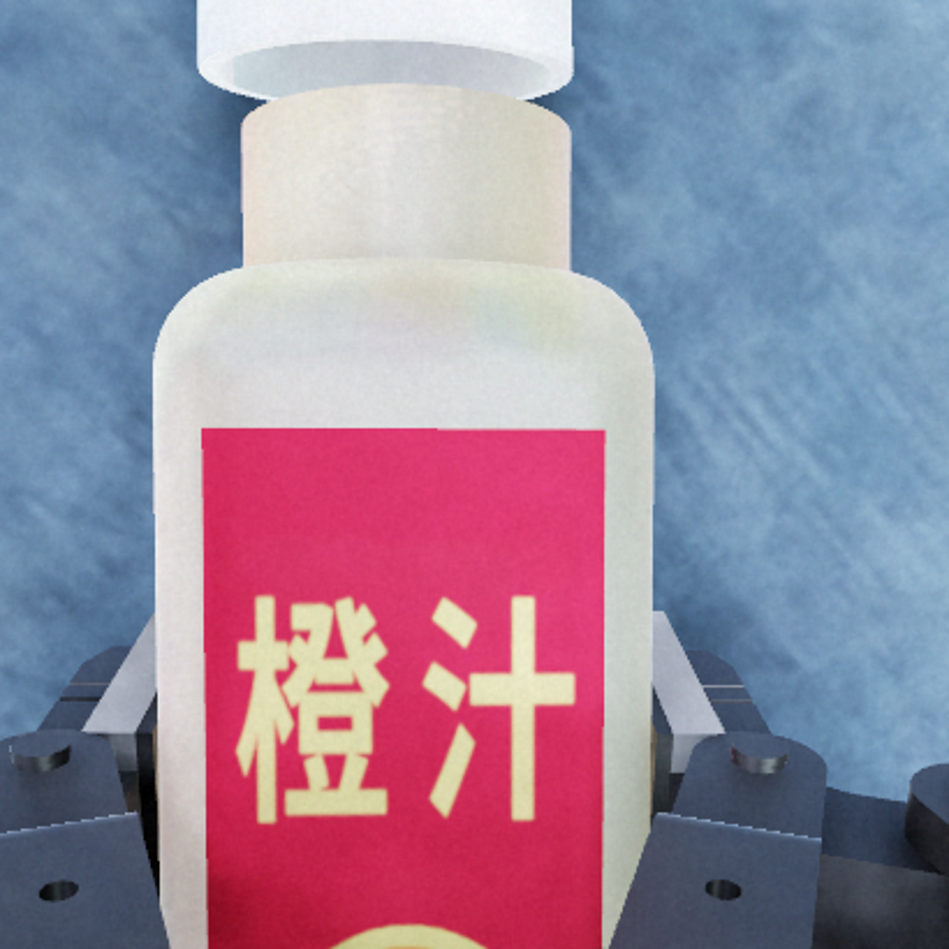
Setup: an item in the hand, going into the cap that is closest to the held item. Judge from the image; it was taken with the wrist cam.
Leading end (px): (407, 136)
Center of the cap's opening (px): (387, 78)
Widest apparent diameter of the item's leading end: 328 px
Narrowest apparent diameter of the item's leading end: 94 px
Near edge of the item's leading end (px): (408, 83)
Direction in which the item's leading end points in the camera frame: [0.00, -1.00, -0.06]
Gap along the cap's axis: 6.0 mm
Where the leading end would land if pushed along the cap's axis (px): (406, 77)
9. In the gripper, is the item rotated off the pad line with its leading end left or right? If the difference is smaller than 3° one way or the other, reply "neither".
neither
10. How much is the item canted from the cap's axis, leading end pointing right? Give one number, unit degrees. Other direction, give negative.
0
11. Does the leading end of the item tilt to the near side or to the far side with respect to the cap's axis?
Far side
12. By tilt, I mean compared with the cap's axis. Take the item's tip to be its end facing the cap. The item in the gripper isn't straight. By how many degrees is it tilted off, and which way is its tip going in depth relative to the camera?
7°, tip away from the camera
